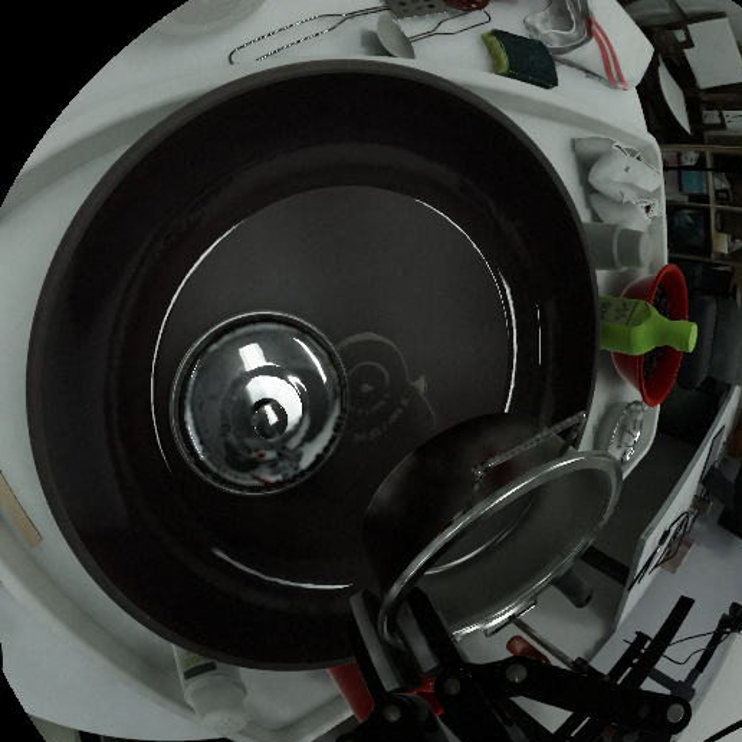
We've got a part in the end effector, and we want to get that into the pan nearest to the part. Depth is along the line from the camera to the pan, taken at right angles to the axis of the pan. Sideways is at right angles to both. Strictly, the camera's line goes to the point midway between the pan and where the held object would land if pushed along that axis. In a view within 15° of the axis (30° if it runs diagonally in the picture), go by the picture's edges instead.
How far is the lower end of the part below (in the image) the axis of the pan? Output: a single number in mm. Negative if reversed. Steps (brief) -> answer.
Leading end at (463, 502), pan at (420, 422)
Gap along the axis ≈ 34.1 mm
Pushed straight in, it lands at (415, 468)
Its miss has a component of 41.6 px toward the bottom of the picture
Scale that way ≈ 2.22 px/mm
Offset = 41.6 / 2.22 = 18.7 mm
Answer: 18.7
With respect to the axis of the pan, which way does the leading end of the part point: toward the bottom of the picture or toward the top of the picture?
up
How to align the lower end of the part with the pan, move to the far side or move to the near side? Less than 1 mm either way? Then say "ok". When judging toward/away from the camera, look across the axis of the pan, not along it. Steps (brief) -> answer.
Leading end at (463, 502), pan at (420, 422)
Gap along the axis ≈ 34.1 mm
Pushed straight in, it lands at (415, 468)
Its miss has a component of 21.2 px to the far side
Scale that way ≈ 1.67 px/mm
Offset = 21.2 / 1.67 = 12.7 mm
Answer: near side
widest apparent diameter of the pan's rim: 606 px
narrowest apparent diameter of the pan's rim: 533 px
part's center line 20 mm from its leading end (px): (491, 538)
